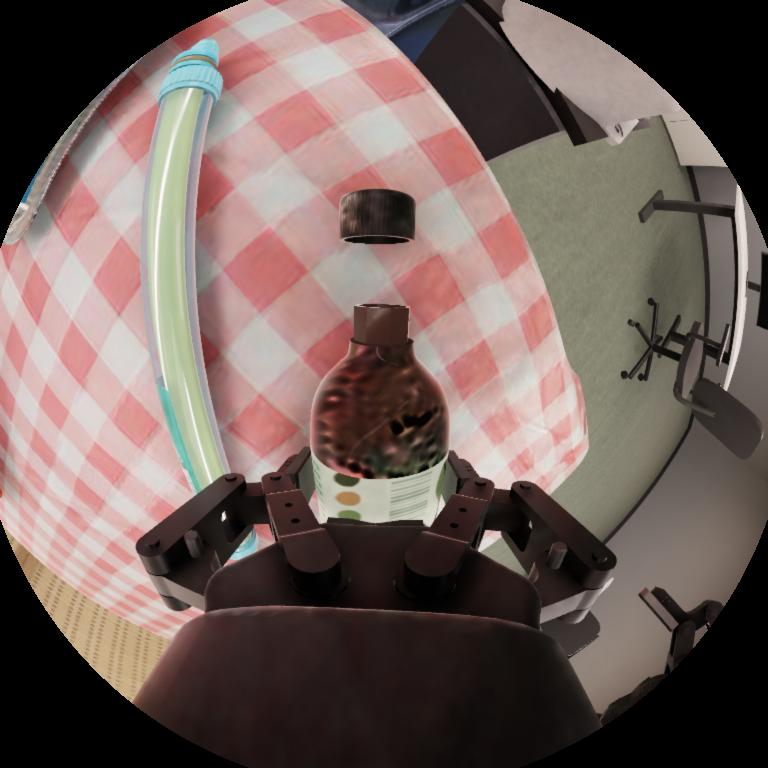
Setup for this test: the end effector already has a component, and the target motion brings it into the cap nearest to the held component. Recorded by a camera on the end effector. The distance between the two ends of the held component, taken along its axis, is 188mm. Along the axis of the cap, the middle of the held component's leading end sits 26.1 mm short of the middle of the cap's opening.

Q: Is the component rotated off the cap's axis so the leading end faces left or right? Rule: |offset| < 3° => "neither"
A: neither

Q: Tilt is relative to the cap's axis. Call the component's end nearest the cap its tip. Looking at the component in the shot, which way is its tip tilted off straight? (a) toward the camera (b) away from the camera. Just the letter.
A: b

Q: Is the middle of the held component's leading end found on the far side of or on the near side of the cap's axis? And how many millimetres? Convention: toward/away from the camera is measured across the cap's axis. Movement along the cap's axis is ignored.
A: Can't tell exactly from this view: probably between 0.0 mm and 13.0 mm to the far side. I'd look again from closer, or from another side.

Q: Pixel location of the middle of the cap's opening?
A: (376, 240)

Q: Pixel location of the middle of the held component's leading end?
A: (382, 305)

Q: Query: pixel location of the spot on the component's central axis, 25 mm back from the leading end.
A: (381, 364)

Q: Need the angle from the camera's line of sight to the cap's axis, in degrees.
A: 83

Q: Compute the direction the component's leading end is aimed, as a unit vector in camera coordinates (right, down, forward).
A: [0.03, -0.94, -0.34]

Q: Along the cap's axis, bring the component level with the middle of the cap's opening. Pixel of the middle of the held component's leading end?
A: (383, 241)
